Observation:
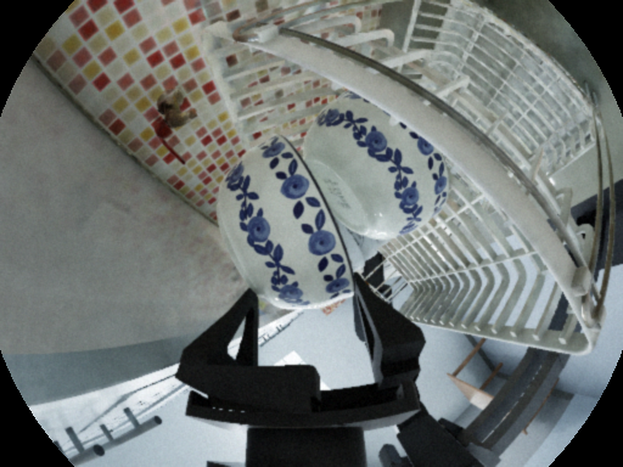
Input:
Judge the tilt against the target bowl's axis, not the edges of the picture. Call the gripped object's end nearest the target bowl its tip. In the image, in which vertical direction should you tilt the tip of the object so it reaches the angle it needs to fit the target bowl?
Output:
Up
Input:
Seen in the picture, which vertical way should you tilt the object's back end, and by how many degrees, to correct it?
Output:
Down, 13.5°
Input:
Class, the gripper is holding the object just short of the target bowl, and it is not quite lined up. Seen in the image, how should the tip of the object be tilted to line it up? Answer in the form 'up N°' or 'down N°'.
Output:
up 13.5°
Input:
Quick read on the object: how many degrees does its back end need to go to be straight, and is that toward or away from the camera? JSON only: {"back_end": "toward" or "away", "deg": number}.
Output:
{"back_end": "toward", "deg": 1.7}
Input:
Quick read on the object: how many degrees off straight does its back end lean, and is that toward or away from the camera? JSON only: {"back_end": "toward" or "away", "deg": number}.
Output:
{"back_end": "away", "deg": 1.7}
